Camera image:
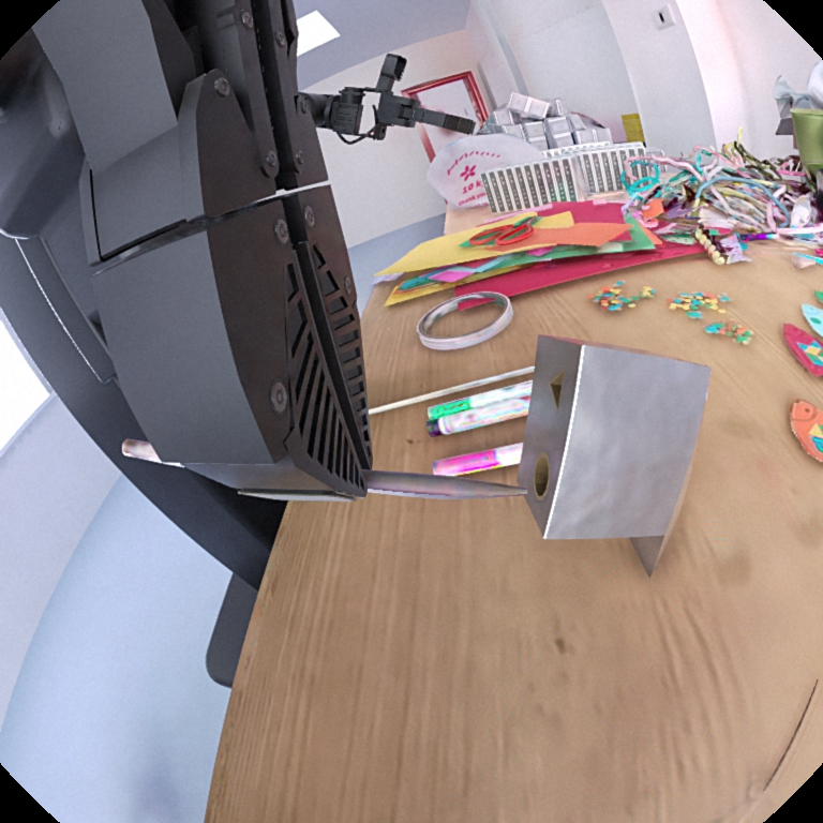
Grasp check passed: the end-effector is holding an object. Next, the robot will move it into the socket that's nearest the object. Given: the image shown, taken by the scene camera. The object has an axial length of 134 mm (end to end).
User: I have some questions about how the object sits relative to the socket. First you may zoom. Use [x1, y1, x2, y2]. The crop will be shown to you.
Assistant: [410, 420, 580, 590]
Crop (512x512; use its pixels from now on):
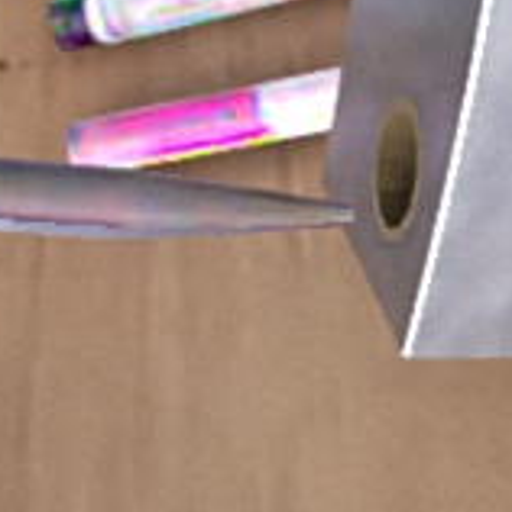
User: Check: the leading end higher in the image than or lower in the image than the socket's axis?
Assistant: Lower
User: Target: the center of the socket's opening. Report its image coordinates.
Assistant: (396, 168)
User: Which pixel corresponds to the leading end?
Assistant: (350, 214)
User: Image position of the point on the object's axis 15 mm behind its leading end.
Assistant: (196, 207)
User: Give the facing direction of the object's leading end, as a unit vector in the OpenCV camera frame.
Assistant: [1.00, 0.08, -0.03]
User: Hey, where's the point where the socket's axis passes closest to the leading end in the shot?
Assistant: (355, 166)
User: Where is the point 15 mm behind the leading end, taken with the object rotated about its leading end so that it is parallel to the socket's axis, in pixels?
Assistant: (196, 207)
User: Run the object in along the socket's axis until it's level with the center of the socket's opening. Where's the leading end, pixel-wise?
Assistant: (391, 216)
